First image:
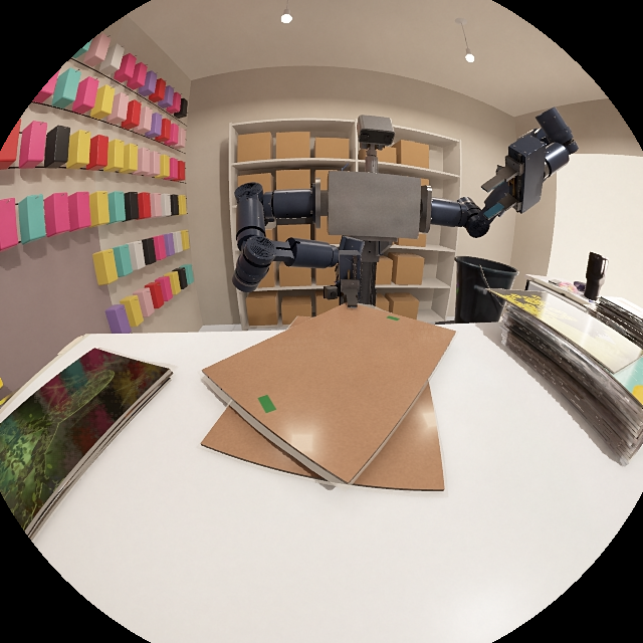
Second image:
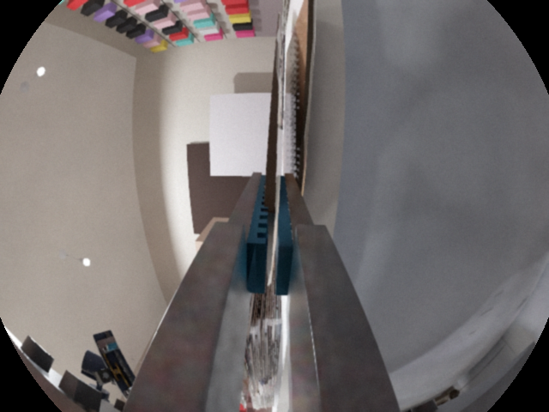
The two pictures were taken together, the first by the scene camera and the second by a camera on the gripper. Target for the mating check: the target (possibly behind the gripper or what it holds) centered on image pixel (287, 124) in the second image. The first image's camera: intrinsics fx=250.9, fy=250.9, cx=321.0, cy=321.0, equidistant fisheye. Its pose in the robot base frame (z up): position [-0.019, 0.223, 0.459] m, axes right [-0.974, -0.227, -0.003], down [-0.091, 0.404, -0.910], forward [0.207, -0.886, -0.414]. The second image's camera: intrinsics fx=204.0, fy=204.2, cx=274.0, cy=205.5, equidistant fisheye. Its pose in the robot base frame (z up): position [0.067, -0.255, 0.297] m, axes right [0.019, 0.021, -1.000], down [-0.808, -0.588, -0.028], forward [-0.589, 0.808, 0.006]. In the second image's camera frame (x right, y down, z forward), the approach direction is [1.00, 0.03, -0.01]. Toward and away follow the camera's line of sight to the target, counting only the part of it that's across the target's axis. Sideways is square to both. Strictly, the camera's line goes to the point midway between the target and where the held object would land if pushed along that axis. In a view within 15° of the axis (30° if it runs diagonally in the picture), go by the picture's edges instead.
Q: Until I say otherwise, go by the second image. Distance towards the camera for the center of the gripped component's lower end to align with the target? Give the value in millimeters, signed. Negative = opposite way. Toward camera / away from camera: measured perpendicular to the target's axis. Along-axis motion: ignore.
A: -23.3
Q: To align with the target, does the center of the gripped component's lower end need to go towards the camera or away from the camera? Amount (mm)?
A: away, 23.3 mm
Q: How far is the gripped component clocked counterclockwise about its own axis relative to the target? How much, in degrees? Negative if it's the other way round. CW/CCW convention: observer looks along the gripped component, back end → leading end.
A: -27
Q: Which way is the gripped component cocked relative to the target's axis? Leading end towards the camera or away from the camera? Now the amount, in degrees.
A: away, 1 degree
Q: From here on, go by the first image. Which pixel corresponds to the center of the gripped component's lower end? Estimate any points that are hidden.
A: (350, 351)
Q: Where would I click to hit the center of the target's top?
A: (343, 370)
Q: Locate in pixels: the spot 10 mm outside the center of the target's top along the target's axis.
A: (343, 363)
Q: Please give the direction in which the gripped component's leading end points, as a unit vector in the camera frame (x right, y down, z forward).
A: [0.02, 0.91, 0.40]
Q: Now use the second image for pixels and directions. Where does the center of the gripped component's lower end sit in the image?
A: (277, 134)
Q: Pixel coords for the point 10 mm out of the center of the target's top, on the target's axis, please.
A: (278, 124)
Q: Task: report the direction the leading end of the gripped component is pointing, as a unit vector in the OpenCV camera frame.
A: [1.00, 0.04, 0.01]
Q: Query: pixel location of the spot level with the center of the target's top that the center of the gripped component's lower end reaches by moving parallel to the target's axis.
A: (288, 134)
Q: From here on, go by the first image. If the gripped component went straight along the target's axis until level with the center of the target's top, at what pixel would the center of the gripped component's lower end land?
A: (350, 359)
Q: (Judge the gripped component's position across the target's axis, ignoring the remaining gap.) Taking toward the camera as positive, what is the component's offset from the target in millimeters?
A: -24.7 mm
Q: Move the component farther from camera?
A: No
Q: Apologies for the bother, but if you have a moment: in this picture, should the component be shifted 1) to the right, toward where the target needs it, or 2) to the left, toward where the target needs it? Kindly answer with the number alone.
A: 2
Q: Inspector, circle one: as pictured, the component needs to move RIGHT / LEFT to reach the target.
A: Left
